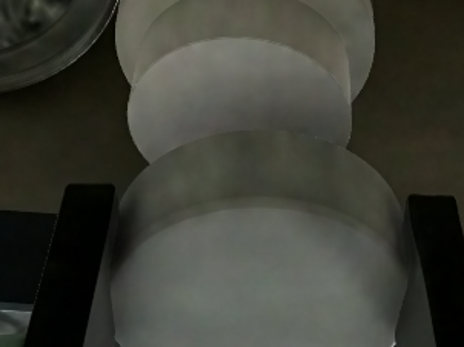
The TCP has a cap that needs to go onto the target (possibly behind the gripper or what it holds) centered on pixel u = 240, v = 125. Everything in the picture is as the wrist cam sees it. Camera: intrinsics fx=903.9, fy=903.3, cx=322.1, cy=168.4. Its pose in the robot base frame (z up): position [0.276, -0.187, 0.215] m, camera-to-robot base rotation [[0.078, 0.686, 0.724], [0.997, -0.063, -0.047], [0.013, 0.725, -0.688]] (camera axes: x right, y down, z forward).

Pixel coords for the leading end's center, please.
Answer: (260, 238)

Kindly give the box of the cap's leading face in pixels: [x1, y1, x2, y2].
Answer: [114, 128, 402, 328]

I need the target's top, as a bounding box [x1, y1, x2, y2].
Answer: [128, 38, 352, 199]

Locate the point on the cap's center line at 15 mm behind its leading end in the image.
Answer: (259, 310)

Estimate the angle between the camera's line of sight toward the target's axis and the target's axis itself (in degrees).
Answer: 43.9°

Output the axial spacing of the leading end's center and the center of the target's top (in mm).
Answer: 26.0 mm

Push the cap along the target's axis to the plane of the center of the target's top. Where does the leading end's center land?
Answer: (265, 128)

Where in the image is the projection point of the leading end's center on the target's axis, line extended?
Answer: (232, 236)

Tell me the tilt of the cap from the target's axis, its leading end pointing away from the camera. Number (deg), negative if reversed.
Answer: 4.7

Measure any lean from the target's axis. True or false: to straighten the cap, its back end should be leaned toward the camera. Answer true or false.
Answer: false

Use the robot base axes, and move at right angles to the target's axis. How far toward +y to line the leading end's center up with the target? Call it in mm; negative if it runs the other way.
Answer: -4.5

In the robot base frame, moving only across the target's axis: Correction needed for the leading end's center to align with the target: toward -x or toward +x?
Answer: -x

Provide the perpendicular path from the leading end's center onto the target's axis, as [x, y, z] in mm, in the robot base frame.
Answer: [-1.1, -4.5, 0.0]

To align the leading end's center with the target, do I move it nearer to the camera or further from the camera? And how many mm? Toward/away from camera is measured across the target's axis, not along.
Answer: nearer, 0.3 mm

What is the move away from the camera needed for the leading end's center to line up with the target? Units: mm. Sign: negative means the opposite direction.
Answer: -0.3

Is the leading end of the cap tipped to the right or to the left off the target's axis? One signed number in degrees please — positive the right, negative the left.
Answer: -1.0

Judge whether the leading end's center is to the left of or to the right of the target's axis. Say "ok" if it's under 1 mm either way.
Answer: right

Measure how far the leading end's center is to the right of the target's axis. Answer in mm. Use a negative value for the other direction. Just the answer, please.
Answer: 4.6
